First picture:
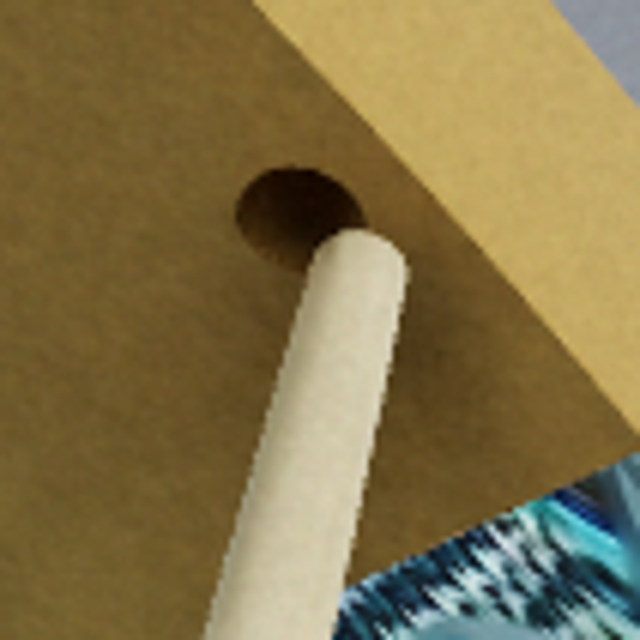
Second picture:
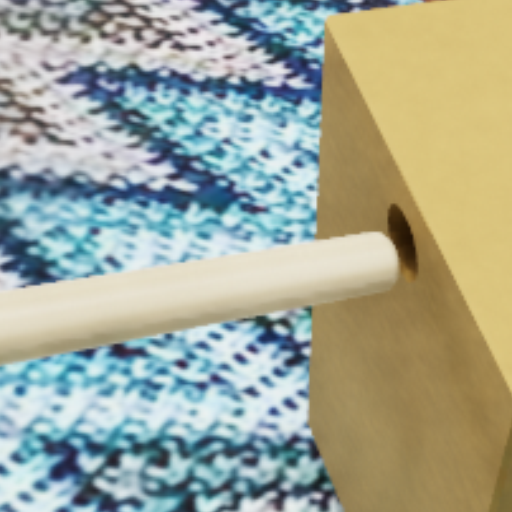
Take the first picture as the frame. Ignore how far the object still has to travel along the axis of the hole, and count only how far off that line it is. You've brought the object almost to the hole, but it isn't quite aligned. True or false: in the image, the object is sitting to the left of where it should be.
False

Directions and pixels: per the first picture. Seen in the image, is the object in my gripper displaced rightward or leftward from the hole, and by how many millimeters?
Rightward, 5 mm

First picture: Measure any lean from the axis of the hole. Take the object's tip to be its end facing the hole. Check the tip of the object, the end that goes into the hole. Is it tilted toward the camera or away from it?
Away from it
